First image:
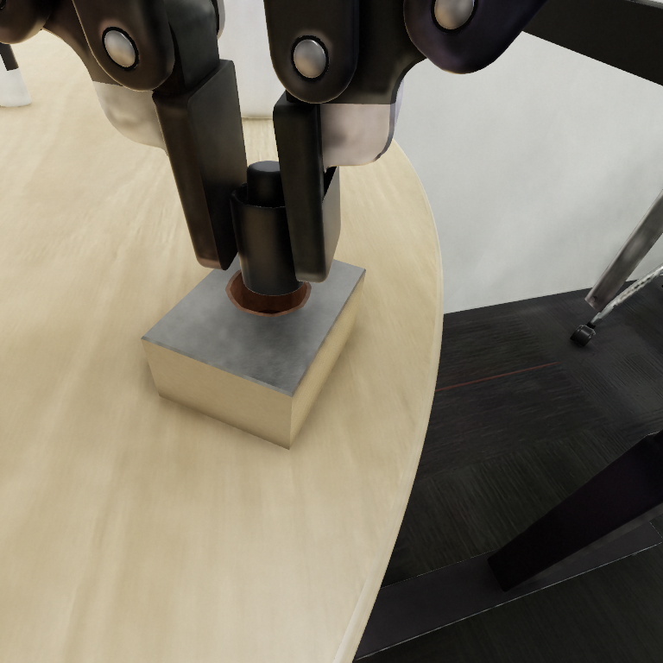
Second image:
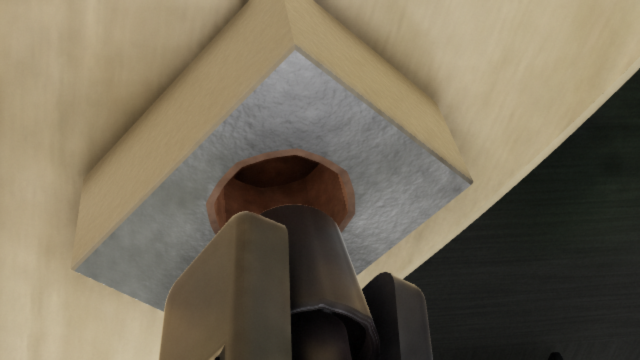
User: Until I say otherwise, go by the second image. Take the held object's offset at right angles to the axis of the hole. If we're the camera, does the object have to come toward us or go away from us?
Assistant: toward us

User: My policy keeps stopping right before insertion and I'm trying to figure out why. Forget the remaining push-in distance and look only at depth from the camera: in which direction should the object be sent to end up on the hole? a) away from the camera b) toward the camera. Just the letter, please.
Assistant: b

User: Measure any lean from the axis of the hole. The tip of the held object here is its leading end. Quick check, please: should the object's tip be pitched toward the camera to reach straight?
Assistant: Yes

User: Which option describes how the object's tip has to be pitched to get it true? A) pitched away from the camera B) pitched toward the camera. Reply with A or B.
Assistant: B

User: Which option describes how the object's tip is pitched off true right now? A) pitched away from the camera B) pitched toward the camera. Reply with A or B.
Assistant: A
